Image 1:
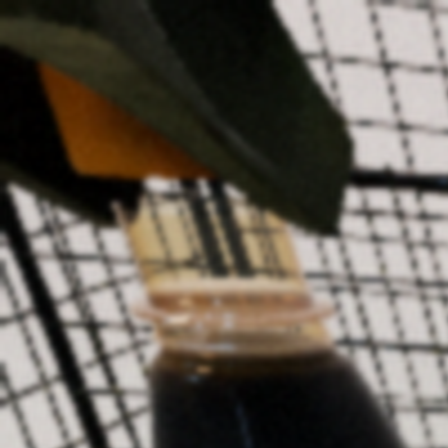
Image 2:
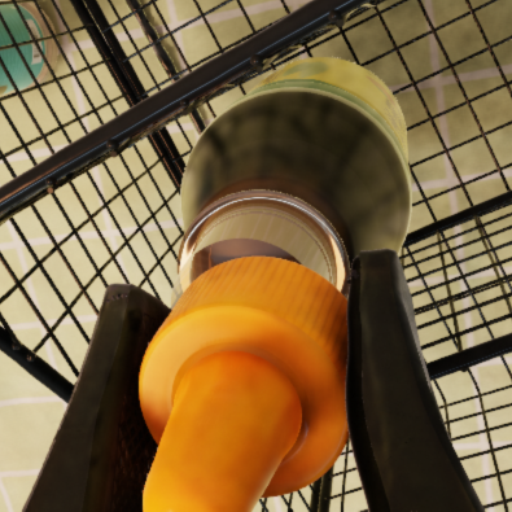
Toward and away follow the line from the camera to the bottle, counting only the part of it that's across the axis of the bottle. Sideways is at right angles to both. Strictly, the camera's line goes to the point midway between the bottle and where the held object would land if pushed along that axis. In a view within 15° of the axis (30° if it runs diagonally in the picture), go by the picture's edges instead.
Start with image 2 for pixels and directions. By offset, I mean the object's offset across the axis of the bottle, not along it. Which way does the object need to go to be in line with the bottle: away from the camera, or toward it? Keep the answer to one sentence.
It needs to go toward the camera.
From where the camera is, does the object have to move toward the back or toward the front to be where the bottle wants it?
front
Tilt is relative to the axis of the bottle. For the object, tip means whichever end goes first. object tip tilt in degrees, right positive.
3
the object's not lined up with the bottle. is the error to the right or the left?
to the right
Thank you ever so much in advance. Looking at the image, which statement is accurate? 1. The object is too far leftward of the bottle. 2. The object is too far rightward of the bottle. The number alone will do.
2
